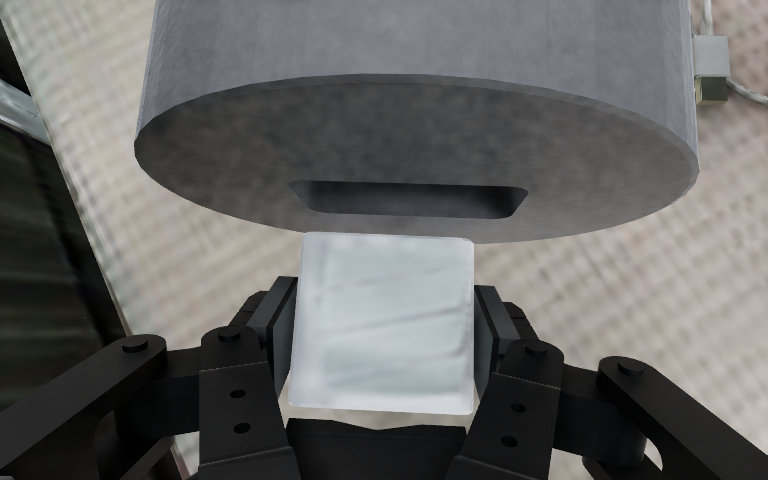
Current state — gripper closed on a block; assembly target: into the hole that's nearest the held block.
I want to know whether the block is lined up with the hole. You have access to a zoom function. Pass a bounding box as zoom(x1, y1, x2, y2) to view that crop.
zoom(180, 30, 630, 480)
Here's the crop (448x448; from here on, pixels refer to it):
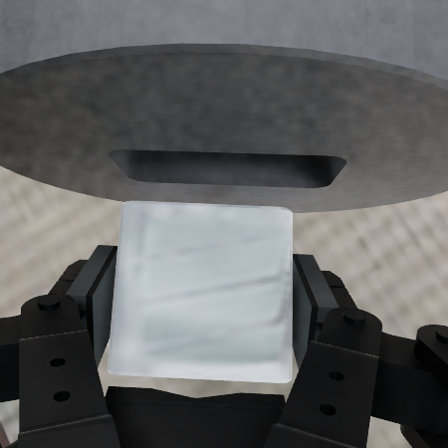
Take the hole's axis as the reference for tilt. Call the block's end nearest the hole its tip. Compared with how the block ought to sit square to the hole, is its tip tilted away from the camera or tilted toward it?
Away from the camera
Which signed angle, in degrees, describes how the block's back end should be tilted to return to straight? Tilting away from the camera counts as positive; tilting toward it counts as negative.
+3°
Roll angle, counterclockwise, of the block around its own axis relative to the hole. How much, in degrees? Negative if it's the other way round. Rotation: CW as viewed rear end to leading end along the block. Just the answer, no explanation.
-4
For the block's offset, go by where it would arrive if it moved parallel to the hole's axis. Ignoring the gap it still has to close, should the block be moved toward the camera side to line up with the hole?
Yes
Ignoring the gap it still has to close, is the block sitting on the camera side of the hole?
No
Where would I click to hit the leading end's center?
(206, 212)
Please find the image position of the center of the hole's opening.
(226, 171)
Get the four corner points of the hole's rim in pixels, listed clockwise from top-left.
(102, 148), (352, 156), (327, 188), (132, 181)
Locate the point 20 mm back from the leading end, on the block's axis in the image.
(204, 275)
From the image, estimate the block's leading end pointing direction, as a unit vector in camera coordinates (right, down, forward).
[0.05, -0.97, 0.23]
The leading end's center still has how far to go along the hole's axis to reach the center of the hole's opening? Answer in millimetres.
6.0 mm
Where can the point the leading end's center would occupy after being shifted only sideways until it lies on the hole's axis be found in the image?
(225, 193)
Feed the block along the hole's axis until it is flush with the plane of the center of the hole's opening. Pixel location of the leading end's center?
(207, 194)
